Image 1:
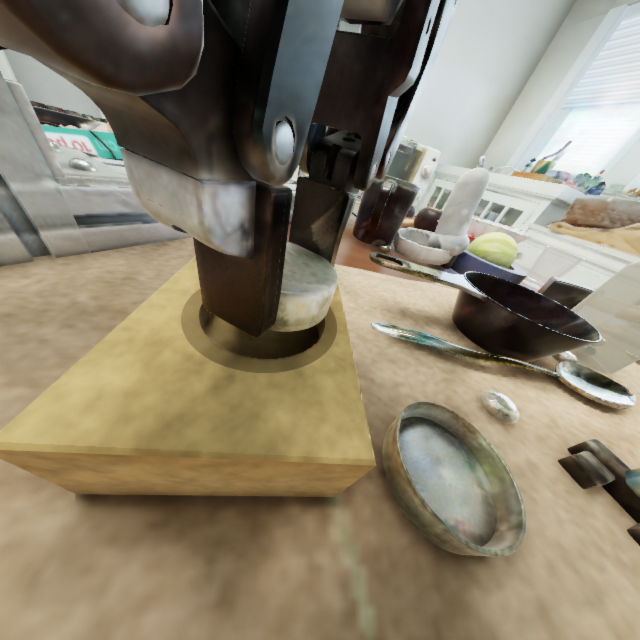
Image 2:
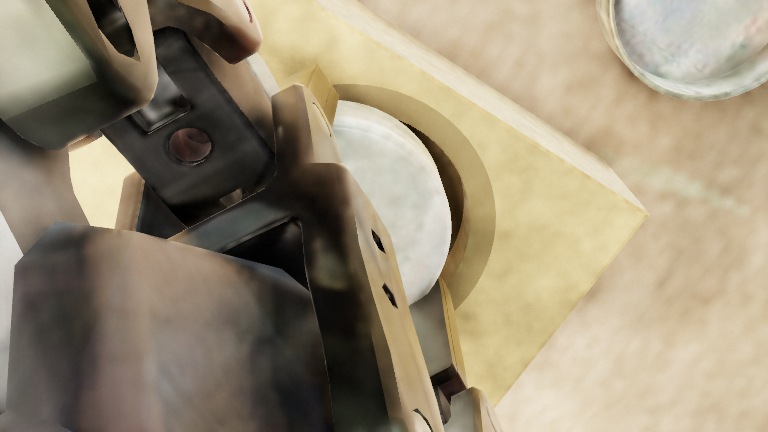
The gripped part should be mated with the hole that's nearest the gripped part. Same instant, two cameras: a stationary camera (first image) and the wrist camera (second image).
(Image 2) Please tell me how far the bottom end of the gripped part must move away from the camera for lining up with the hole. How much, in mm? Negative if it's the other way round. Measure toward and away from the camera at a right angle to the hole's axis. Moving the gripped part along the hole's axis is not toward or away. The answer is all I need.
+5.8

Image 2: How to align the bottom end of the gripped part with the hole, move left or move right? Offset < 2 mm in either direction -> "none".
right

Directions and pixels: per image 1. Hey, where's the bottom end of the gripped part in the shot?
[278, 297]

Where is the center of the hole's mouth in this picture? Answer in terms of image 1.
[267, 311]

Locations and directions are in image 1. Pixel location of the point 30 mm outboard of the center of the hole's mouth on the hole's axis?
[276, 231]

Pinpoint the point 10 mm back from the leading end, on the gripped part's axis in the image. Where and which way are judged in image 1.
[282, 275]

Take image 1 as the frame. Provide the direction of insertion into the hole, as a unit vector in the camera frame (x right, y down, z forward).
[-0.24, 0.75, 0.61]

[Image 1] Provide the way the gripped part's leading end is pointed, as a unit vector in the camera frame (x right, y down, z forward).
[-0.26, 0.76, 0.60]

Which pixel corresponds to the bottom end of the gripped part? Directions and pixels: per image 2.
[334, 203]

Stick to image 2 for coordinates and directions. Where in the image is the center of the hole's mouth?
[351, 225]

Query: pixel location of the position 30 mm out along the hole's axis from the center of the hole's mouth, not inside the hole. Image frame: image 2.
[354, 297]

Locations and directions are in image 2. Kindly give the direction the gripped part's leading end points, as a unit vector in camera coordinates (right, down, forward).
[-0.05, -0.36, 0.93]

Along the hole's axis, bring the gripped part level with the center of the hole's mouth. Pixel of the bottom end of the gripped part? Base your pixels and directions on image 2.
[334, 197]

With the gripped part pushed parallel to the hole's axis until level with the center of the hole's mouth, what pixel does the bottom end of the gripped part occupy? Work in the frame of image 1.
[277, 303]

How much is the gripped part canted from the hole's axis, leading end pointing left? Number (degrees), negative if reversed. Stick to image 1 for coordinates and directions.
+1
